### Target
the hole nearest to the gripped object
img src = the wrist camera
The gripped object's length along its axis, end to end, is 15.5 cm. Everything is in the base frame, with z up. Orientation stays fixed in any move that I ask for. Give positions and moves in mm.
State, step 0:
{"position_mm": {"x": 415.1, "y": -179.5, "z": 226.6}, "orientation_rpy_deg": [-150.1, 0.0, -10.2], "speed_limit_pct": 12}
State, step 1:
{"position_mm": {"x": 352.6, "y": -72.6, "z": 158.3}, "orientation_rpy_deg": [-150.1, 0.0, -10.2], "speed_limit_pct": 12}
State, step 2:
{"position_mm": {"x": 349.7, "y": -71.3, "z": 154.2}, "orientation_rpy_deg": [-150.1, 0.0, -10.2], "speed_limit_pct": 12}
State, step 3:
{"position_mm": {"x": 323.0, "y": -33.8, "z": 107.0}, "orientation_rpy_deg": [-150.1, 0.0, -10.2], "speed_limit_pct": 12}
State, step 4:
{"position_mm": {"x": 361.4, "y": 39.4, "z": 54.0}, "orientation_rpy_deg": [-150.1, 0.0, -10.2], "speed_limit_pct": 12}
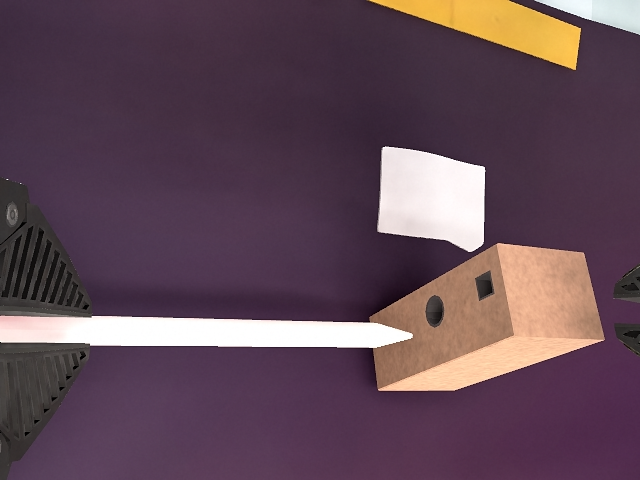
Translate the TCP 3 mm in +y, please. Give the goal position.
{"x": 361.4, "y": 42.4, "z": 54.0}

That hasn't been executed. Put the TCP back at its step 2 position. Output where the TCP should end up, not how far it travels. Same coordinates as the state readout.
{"x": 349.7, "y": -71.3, "z": 154.2}

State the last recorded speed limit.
12%
